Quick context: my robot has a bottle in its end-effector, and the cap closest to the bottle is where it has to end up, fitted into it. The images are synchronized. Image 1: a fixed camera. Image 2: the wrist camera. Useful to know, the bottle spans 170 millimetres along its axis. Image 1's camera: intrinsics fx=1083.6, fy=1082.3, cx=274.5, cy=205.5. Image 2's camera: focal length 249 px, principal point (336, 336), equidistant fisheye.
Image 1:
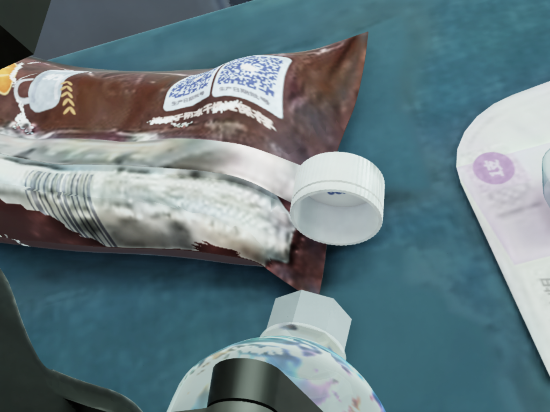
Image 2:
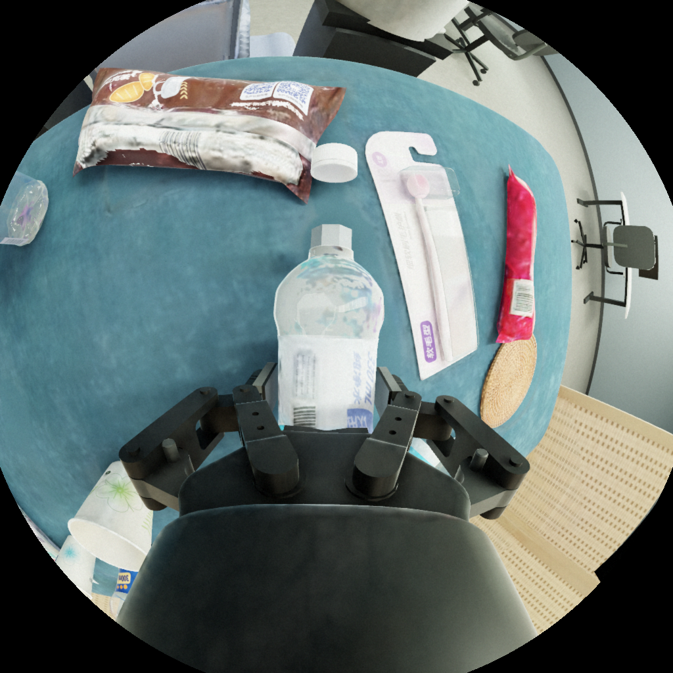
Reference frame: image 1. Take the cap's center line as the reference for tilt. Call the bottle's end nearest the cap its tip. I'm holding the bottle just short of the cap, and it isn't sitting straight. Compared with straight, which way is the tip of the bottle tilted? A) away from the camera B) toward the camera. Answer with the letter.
A
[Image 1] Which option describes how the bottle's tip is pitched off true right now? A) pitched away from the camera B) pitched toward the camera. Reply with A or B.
A
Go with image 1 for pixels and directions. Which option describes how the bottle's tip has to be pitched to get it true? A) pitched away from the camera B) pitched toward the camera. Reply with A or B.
B
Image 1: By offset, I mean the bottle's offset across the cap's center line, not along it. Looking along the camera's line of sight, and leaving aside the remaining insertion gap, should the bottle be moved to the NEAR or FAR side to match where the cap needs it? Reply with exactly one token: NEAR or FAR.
FAR
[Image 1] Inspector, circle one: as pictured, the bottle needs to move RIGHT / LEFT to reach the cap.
Right
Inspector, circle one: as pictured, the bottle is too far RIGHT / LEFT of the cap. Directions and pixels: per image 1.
Left
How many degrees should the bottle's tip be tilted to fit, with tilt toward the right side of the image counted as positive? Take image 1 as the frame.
-6.3°
